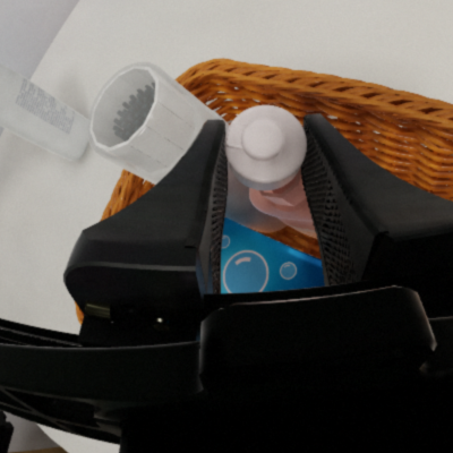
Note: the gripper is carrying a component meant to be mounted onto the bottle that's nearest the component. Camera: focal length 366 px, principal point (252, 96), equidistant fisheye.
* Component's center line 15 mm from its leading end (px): (265, 141)
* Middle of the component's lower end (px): (264, 154)
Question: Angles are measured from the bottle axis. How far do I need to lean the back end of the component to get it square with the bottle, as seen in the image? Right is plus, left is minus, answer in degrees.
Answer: -25°
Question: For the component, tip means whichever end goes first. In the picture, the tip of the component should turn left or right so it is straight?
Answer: right
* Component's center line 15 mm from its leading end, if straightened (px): (244, 137)
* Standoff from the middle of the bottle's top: 11.4 mm
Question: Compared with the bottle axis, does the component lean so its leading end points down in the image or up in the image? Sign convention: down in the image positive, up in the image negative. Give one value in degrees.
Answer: -7
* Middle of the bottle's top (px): (277, 172)
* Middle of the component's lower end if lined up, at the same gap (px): (264, 162)
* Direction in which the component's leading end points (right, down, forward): [0.01, 0.42, 0.91]
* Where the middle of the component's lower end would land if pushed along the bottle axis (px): (277, 165)
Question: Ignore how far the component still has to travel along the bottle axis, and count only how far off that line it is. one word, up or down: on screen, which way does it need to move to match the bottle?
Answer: down
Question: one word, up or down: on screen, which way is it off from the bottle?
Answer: up
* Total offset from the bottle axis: 2.6 mm
